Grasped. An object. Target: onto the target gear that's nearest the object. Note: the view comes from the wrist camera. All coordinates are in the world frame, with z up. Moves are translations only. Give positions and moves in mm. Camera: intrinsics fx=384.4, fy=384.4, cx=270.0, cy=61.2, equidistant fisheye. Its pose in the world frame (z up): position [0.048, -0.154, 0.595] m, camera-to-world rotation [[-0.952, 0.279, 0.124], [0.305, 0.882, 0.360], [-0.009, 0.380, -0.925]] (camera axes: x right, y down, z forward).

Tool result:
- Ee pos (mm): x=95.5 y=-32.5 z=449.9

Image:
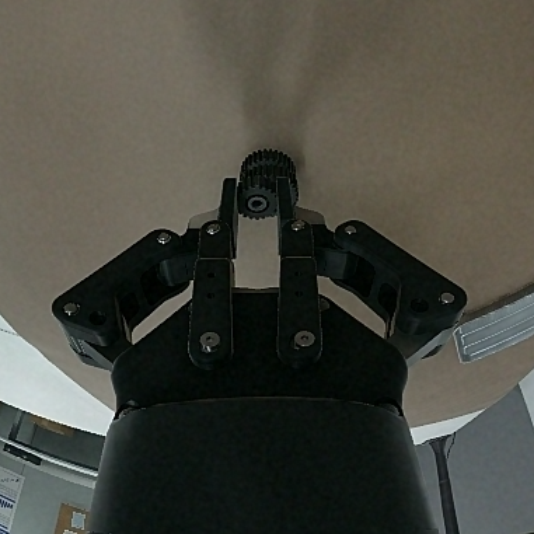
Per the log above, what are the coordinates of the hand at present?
x=95.5 y=-32.5 z=449.9
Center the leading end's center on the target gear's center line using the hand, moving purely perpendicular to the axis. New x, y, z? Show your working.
Now at x=95.5 y=-32.5 z=449.9
Move by x=-1.8 y=14.4 z=0.0
x: 95.5 - 1.8 = 93.7
y: -32.5 + 14.4 = -18.1
z: 449.9 + 0.0 = 449.9
Final answer: x=93.7 y=-18.1 z=449.9
